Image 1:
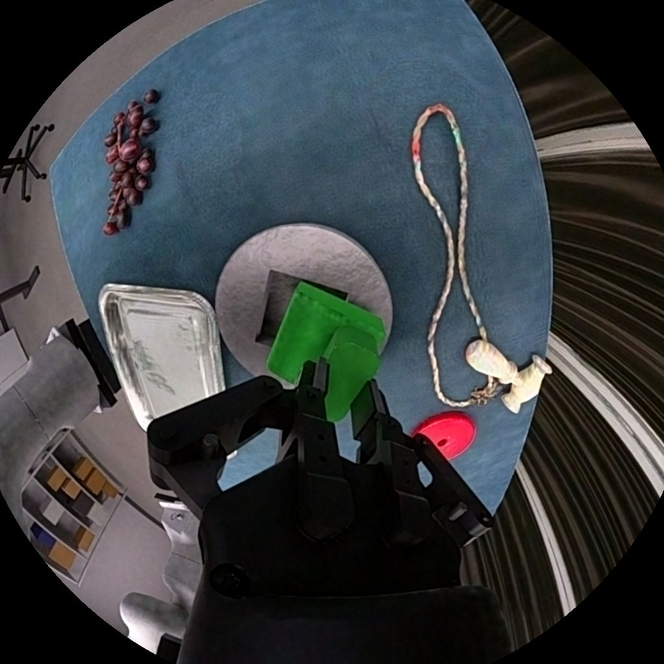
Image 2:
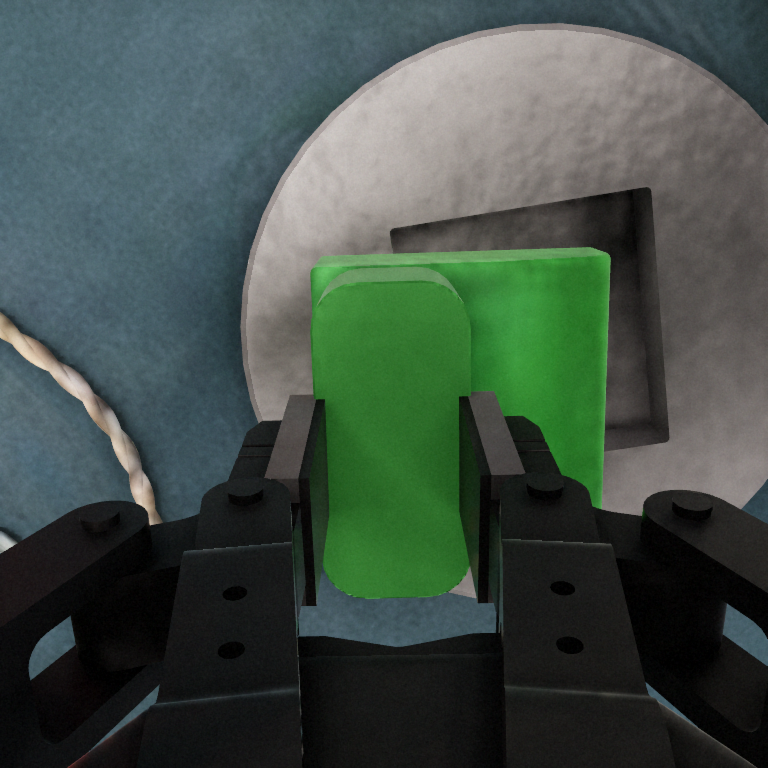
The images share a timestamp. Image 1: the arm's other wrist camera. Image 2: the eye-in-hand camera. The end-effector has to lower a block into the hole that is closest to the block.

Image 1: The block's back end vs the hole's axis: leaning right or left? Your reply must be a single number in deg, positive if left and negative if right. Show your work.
Leading end at (323, 336)
20 mm back along its center line: (320, 350)
If it were straight, that would be at (321, 350)
The difference has a component of 0.2 px left
At about 1.48 px/mm, that's 0.2 / 1.48 = 0.1 mm
Its back end leans asin(0.1 / 20) = 0° that way
Answer: 0
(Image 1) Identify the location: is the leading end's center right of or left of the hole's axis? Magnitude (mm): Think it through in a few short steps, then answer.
Leading end at (323, 336), hole at (298, 319)
Gap along the axis ≈ 24.2 mm
Pushed straight in, it lands at (326, 323)
Its miss has a component of 27.5 px right
Scale that way ≈ 1.2 px/mm
Offset = 27.5 / 1.2 = 22.9 mm
Answer: Right, 22.9 mm
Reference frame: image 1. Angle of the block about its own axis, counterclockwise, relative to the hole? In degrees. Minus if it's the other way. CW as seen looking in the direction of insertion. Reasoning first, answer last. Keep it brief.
Across its leading end, its midline runs from (284, 319) to (361, 353)
Matched to the hole, that would run from (283, 324) to (363, 349)
So it's rolled about 7° clockwise
Answer: -7
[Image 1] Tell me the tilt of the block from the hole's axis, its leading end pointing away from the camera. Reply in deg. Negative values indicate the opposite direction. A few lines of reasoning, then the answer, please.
Leading end at (323, 336)
20 mm back along its center line: (320, 350)
If it were straight, that would be at (321, 350)
The difference has a component of 0.5 px farther from the camera
At about 1.29 px/mm, that's 0.5 / 1.29 = 0.4 mm
Its back end leans asin(0.4 / 20) = 1° that way, so its leading end points closer to the camera
Answer: -1
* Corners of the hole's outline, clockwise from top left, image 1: (269, 268), (350, 293), (325, 363), (254, 341)
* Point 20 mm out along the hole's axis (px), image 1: (294, 329)
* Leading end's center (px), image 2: (457, 388)
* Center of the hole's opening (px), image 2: (534, 339)
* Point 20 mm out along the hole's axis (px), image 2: (548, 356)
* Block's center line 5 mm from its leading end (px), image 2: (459, 393)
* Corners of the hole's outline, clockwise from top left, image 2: (388, 228), (651, 186), (669, 442), (427, 478)
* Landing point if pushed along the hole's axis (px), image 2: (449, 364)
